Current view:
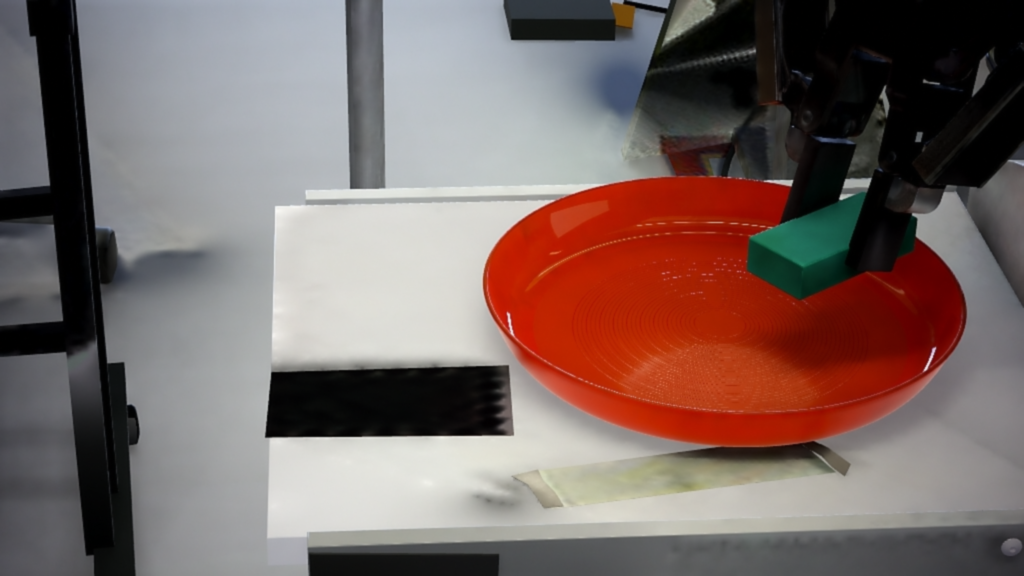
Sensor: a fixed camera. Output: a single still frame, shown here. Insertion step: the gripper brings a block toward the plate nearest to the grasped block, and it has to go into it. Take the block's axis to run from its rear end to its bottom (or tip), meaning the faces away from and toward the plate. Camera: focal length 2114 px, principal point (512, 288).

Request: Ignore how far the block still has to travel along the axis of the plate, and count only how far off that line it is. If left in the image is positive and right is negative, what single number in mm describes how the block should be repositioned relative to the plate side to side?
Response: +38.7 mm
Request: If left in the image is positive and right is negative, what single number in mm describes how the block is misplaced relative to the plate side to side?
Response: -38.7 mm
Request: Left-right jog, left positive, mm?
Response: 38.7 mm
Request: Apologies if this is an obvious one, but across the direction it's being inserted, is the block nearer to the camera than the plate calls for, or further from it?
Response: nearer
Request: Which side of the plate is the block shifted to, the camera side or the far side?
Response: The camera side, 12.3 mm.
